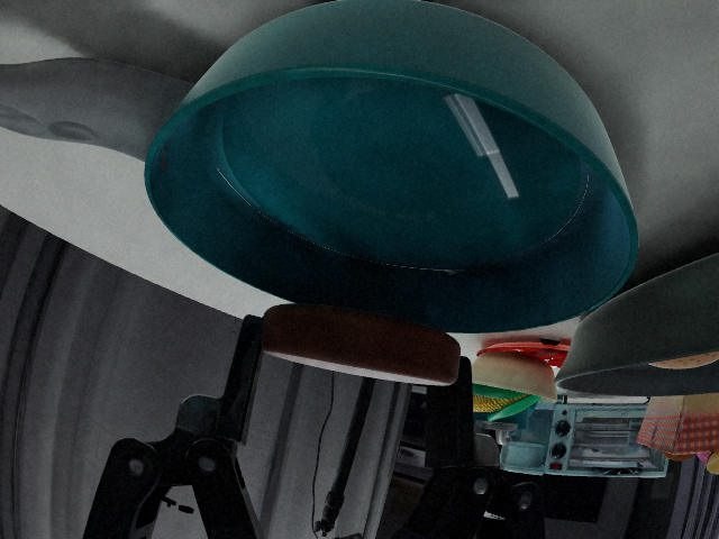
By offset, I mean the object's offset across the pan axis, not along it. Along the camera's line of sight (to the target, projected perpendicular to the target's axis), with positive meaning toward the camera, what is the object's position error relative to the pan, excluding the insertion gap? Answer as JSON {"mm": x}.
{"mm": -32.5}
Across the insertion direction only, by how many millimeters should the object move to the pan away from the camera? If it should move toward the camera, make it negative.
-32.5 mm
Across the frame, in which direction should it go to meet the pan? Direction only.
right
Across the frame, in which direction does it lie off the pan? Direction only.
left
